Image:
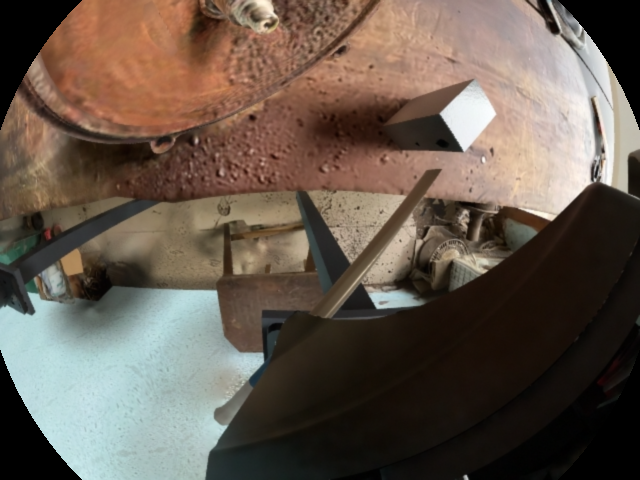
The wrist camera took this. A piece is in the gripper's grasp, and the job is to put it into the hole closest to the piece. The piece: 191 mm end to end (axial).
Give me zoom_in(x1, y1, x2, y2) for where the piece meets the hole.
zoom_in(360, 90, 510, 240)
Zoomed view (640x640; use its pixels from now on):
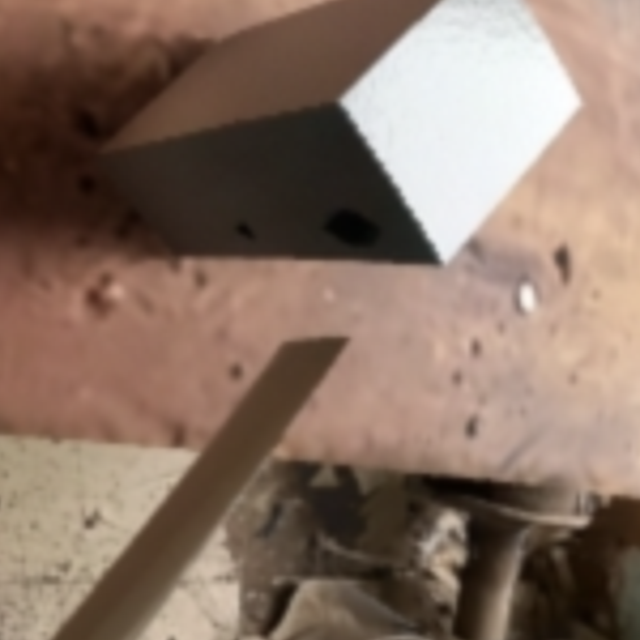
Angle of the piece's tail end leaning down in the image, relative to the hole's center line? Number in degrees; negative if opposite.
6
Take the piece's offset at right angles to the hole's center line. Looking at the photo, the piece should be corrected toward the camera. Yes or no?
No
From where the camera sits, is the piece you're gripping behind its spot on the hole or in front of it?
In front
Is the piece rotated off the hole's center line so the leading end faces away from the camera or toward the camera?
away
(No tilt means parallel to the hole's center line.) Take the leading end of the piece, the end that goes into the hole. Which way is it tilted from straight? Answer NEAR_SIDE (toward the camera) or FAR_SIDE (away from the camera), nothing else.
FAR_SIDE
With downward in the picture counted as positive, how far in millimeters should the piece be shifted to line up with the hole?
-6.7 mm
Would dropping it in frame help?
No
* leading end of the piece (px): (315, 339)
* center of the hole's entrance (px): (350, 228)
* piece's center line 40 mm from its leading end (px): (146, 573)
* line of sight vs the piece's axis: 56°
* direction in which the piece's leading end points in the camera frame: [0.64, -0.77, 0.06]
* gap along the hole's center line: 0.0184 m
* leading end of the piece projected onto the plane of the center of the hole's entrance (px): (396, 252)
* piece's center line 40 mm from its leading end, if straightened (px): (107, 556)
